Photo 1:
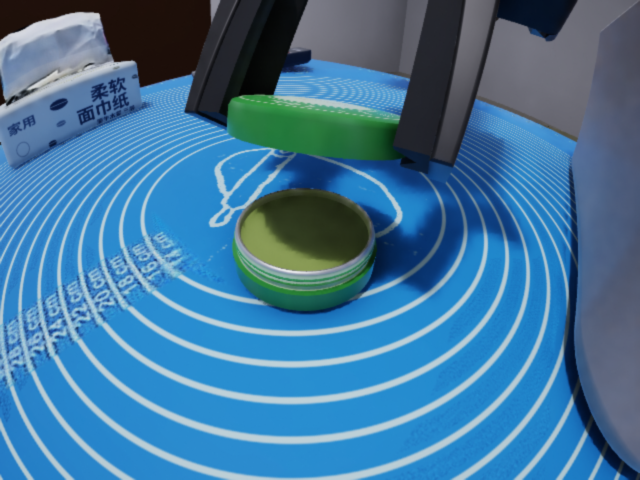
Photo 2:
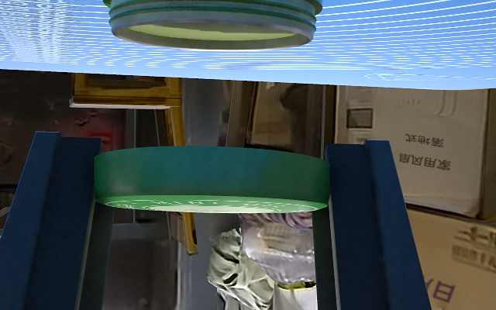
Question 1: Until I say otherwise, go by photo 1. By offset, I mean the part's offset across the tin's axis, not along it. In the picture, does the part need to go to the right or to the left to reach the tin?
It needs to go to the left.
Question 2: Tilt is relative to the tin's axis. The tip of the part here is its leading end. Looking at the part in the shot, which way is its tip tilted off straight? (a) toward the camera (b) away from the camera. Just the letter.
a
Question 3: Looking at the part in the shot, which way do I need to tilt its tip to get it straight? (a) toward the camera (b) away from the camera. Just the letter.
b
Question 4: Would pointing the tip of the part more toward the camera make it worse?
Yes
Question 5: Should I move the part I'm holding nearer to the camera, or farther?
I should move it nearer.
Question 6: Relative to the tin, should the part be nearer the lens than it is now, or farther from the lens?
Nearer
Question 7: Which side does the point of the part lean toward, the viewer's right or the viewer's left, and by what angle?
The viewer's left, 5°
